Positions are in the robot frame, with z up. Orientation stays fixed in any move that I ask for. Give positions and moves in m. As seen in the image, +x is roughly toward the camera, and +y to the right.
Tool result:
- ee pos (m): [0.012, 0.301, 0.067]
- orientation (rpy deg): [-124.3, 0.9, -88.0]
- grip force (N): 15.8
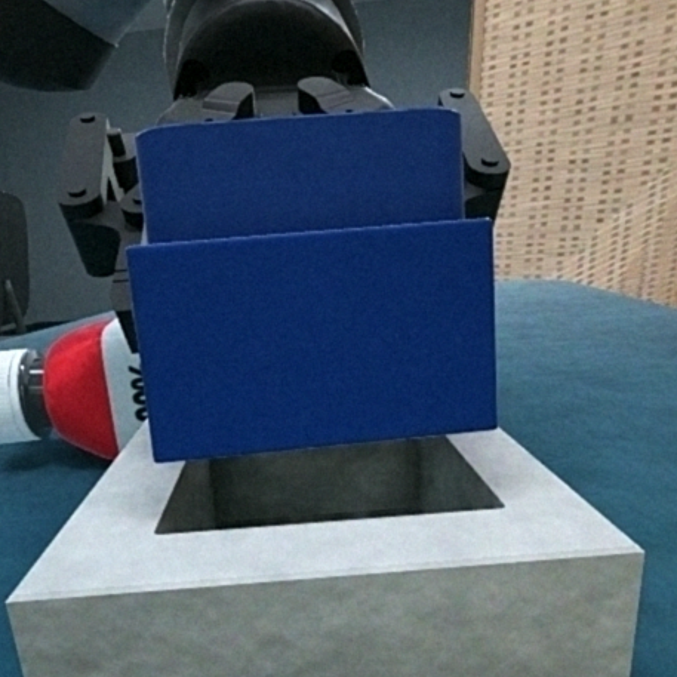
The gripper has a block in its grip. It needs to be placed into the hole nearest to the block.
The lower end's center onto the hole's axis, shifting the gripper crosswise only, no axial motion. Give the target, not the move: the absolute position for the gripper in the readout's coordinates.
[0.015, 0.301, 0.067]

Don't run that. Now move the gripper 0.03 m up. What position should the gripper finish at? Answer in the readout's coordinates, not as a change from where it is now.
[0.012, 0.301, 0.097]
